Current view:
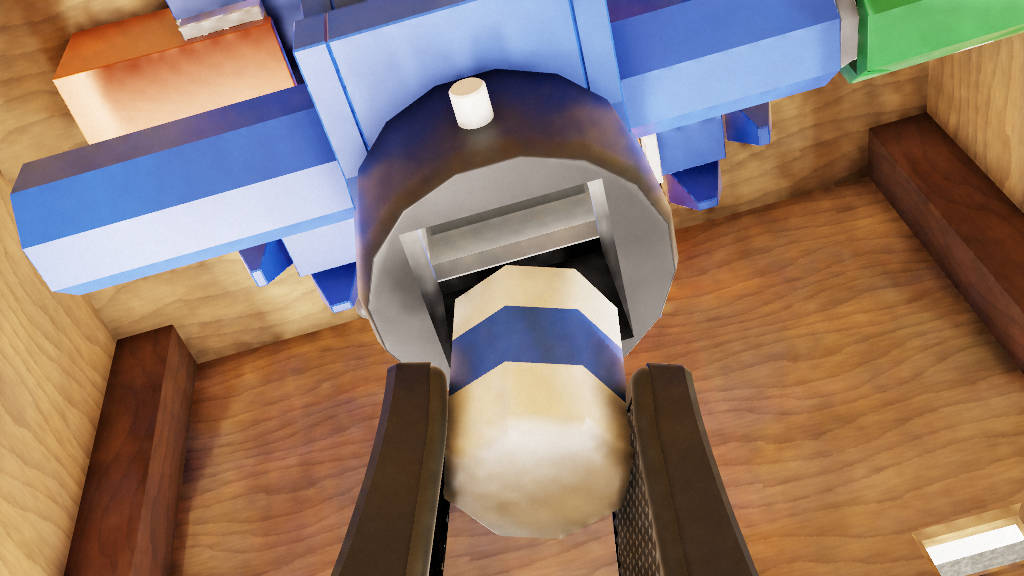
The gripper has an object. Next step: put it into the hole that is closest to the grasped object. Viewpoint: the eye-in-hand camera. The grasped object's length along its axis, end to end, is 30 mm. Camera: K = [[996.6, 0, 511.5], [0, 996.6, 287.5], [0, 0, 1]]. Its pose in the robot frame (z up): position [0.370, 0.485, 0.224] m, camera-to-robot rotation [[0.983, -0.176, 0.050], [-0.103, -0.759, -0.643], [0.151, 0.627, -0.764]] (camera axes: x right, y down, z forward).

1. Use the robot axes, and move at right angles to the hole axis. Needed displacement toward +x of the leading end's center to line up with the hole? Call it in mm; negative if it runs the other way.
0

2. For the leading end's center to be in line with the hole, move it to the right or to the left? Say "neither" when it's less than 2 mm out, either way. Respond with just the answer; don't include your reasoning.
neither

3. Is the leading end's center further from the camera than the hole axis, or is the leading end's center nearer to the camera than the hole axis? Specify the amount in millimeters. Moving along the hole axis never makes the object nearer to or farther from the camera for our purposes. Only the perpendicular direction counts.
2 mm further

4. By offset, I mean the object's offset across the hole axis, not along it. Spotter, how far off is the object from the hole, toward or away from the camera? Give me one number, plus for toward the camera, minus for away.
-2 mm

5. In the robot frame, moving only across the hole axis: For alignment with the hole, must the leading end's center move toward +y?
Yes

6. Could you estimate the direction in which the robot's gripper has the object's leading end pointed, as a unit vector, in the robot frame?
[0.15, 0.00, -0.99]

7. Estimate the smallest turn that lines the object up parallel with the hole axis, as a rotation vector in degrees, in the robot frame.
[0, 9, 0]
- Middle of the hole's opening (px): (524, 289)
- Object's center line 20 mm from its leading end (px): (535, 426)
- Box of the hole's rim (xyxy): [397, 177, 635, 386]
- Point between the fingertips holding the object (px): (535, 401)
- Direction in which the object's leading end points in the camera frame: [0.00, -0.64, 0.76]
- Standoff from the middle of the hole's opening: 5 mm
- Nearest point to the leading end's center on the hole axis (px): (529, 310)
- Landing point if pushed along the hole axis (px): (527, 298)
